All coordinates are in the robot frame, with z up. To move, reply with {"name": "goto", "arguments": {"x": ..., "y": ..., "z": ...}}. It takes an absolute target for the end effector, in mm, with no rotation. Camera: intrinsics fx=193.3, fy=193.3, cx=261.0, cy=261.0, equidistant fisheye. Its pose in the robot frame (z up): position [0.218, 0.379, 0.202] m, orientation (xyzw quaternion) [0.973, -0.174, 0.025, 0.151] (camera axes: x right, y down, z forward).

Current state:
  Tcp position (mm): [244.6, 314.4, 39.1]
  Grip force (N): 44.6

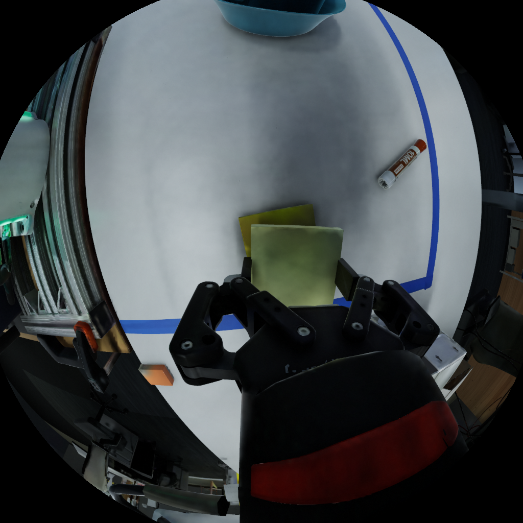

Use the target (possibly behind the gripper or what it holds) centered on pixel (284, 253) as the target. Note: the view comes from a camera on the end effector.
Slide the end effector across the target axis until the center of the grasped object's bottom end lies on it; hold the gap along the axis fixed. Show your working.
Now at [244.6, 314.4, 39.1]
Move by [-1.4, 5.8, 0.0]
x: 244.6 - 1.4 = 243.2
y: 314.4 + 5.8 = 320.2
z: 39.1 + 0.0 = 39.1
=> {"name": "goto", "arguments": {"x": 243.2, "y": 320.2, "z": 39.1}}
